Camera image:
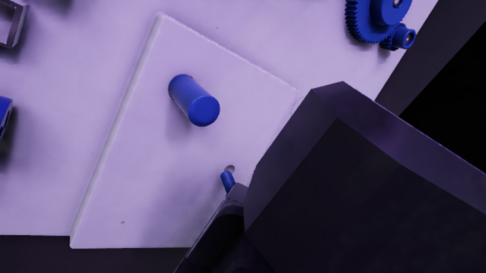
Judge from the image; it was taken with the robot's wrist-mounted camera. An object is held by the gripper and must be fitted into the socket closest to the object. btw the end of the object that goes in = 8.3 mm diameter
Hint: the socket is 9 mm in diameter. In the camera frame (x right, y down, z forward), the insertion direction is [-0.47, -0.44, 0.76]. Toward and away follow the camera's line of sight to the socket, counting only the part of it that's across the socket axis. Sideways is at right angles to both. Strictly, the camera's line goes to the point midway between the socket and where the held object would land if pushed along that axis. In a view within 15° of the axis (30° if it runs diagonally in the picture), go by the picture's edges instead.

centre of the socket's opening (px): (229, 170)
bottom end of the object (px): (225, 175)
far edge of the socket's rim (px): (232, 173)
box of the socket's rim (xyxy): [223, 165, 234, 175]
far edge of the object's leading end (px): (228, 178)
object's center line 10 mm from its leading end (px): (230, 184)
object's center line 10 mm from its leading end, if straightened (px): (232, 183)
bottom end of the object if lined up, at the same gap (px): (233, 175)

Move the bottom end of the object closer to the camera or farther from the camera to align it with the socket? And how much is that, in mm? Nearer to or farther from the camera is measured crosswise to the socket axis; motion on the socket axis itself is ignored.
farther, 5.2 mm

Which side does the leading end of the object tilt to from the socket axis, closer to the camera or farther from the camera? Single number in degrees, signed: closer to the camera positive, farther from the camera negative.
+1

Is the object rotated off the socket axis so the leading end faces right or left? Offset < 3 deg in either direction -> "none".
right

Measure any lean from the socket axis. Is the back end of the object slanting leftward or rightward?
It slants leftward.
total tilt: 9 deg
